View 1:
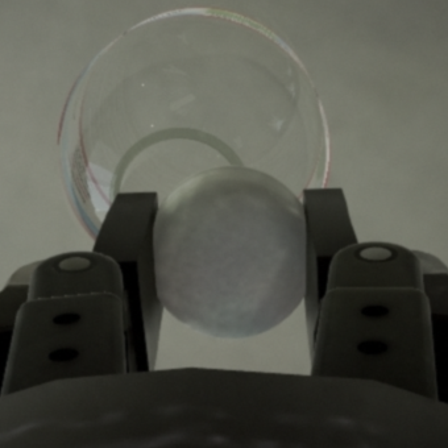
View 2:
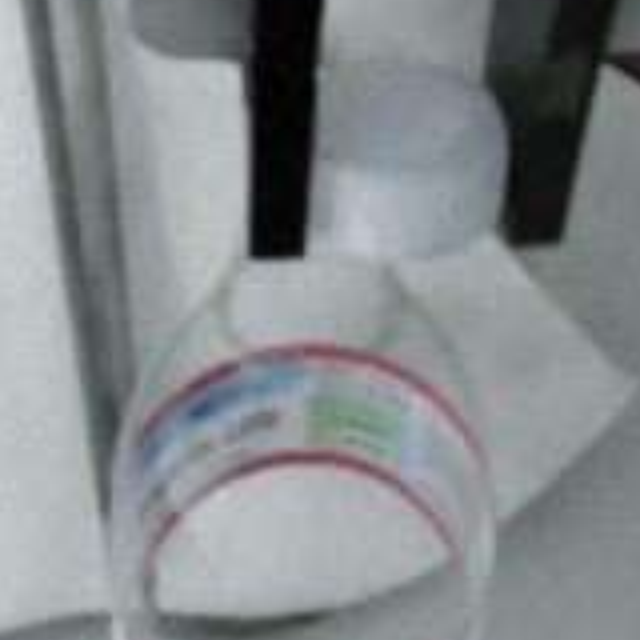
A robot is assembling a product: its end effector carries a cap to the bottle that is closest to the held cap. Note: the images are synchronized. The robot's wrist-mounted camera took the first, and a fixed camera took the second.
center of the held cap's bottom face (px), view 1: x=231, y=243
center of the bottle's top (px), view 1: x=177, y=211
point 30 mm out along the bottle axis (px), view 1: x=164, y=257
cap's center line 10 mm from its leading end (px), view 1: x=230, y=260
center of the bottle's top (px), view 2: x=313, y=240
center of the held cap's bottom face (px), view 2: x=395, y=184
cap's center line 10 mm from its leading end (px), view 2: x=401, y=123
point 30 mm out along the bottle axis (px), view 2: x=320, y=54
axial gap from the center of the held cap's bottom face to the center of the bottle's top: 11.8 mm
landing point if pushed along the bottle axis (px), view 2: x=389, y=252
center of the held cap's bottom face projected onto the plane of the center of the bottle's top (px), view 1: x=233, y=227

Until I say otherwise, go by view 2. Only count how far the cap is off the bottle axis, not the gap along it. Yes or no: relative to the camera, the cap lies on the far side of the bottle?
No

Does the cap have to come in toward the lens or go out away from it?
out

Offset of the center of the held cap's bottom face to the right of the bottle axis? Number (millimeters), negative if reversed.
10.6

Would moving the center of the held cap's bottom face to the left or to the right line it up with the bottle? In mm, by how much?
10.6 mm left

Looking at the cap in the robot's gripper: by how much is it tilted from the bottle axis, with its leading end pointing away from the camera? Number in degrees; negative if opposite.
1

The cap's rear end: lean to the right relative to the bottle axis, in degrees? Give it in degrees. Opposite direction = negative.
0
